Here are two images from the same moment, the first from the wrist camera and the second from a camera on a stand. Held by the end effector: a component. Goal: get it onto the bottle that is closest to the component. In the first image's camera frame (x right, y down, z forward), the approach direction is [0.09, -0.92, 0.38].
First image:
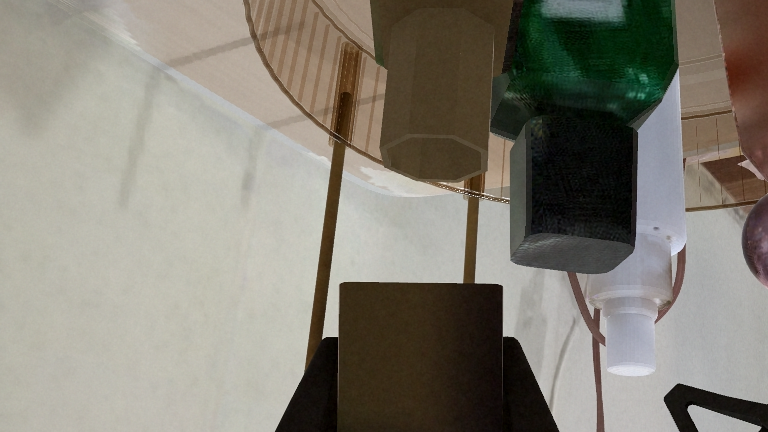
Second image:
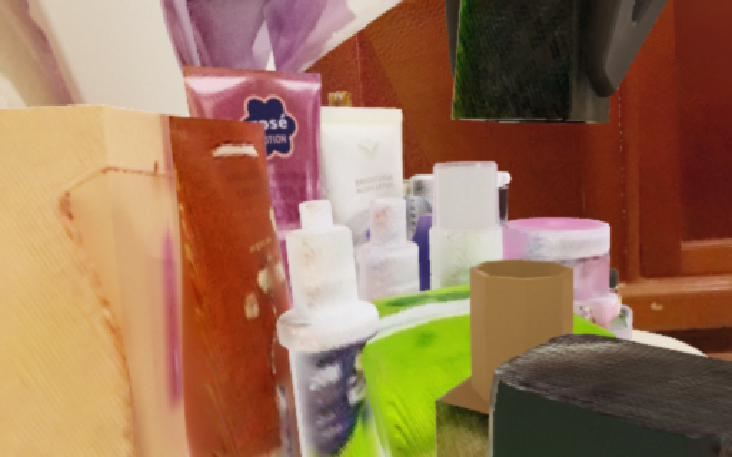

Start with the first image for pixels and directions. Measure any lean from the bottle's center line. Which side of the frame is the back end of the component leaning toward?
Right

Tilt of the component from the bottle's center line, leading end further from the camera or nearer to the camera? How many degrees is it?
1° further

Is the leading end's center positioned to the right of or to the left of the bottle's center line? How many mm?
0.4 mm left

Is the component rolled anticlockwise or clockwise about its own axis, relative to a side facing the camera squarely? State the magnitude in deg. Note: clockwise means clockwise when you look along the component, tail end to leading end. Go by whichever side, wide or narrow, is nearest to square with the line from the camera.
0°

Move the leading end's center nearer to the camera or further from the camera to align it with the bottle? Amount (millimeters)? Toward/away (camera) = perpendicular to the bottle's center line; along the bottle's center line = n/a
7.3 mm further

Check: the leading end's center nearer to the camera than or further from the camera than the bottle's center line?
nearer

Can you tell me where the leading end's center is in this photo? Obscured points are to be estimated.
x=420, y=310

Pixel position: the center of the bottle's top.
x=434, y=159

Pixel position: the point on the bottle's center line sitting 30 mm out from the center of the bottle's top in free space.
x=423, y=299

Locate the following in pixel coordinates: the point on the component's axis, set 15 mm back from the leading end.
x=419, y=392

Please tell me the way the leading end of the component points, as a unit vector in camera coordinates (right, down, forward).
[0.02, -0.92, 0.40]

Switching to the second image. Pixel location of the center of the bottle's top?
x=520, y=268

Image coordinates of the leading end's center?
x=532, y=121

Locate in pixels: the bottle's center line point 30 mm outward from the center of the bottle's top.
x=520, y=139

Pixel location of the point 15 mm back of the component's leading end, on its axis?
x=536, y=55

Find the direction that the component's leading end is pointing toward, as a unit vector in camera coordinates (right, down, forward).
[-0.03, 0.99, 0.16]

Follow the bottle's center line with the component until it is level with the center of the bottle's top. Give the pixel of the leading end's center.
x=531, y=263

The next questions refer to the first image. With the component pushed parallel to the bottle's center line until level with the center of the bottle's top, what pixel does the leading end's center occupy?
x=433, y=143
